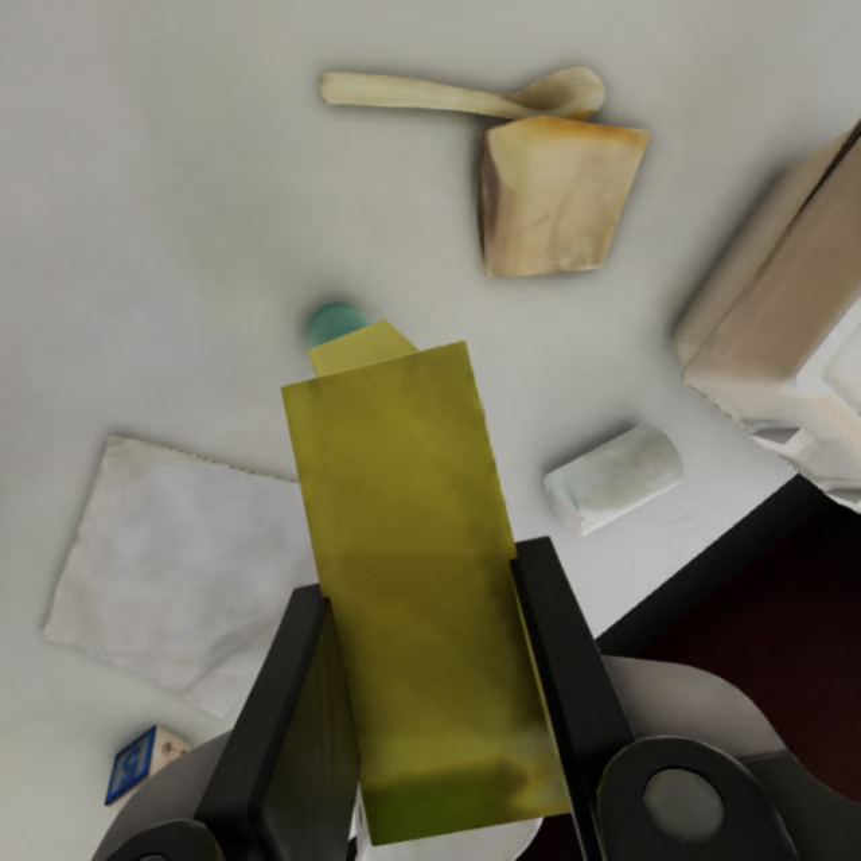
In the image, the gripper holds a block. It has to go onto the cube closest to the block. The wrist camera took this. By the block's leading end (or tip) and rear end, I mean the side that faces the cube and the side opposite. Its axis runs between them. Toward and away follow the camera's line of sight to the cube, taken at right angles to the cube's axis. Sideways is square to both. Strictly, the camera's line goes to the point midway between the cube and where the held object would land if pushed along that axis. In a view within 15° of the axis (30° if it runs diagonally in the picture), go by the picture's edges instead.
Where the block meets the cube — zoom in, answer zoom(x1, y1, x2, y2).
zoom(120, 280, 600, 760)
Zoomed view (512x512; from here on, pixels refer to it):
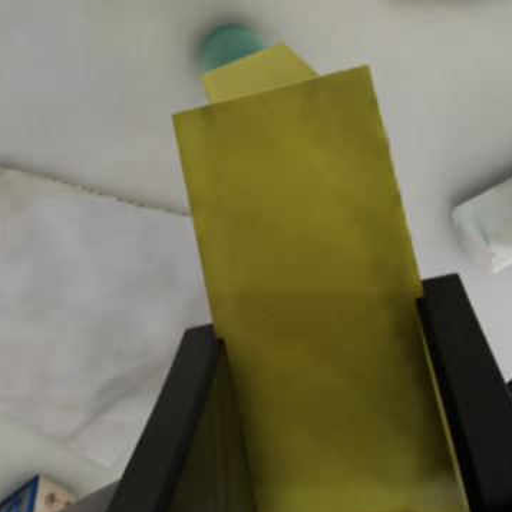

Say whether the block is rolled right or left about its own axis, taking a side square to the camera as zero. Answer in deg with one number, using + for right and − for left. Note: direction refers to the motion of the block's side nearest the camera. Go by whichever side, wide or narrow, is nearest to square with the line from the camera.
-16

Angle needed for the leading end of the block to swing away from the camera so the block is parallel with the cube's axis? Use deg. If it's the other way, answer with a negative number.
-13

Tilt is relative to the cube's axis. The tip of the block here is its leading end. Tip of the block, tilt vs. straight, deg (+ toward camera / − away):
-13°

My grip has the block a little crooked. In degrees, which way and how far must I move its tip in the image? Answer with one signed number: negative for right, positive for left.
14°

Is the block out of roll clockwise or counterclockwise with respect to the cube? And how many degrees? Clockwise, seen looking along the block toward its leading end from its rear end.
clockwise, 2°

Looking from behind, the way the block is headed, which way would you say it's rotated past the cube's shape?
Clockwise.

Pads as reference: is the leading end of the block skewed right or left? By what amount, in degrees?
0°
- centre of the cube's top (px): [333, 212]
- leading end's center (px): [322, 268]
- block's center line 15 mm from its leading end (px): [320, 325]
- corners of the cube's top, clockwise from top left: [234, 178], [386, 118], [416, 241], [284, 298]
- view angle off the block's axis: 30°
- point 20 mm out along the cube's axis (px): [372, 273]
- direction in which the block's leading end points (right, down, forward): [0.00, -0.33, 0.94]
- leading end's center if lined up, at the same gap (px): [363, 260]
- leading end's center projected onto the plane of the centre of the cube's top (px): [296, 219]
